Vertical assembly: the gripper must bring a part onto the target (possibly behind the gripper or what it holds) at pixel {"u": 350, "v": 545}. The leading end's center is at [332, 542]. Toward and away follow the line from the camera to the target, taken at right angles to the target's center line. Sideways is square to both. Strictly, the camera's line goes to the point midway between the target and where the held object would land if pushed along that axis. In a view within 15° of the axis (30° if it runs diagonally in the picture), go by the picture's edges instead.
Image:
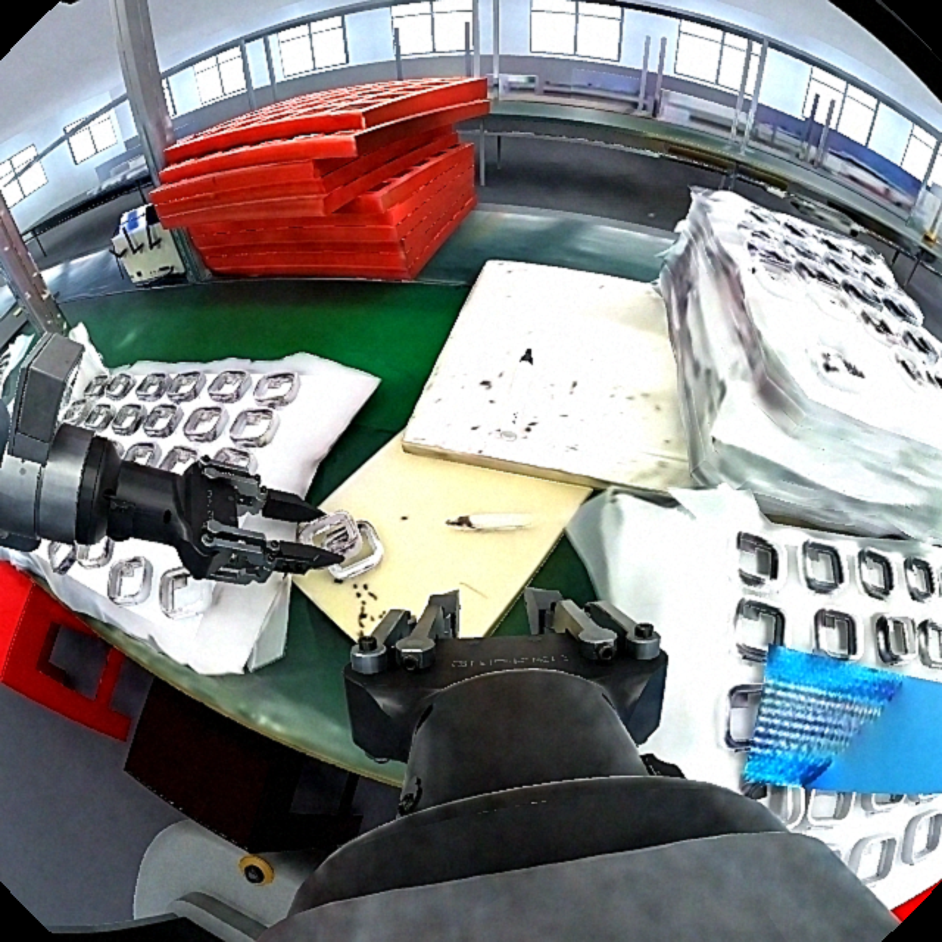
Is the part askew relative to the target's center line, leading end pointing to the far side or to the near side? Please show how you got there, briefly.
Leading end at [332, 542]
10 mm back along its center line: [327, 536]
If it were straight, that would be at [328, 537]
The difference has a component of 1.3 px to the far side
At about 1.05 px/mm, that's 1.3 / 1.05 = 1.2 mm
Its top leans asin(1.2 / 10) = 7° that way, so its leading end points to the near side
Answer: near side

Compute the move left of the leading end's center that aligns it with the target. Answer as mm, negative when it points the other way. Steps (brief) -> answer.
Leading end at [332, 542], target at [350, 545]
Gap along the axis ≈ 10.0 mm
Pushed straight on, it lands at [335, 548]
Its miss has a component of 13.8 px left
Scale that way ≈ 1.17 px/mm
Offset = 13.8 / 1.17 = 11.8 mm
Answer: -11.8

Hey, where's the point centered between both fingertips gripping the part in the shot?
[337, 538]

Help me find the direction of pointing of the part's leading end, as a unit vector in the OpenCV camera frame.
[0.09, 0.66, 0.75]

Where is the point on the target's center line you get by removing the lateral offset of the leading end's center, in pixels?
[347, 540]
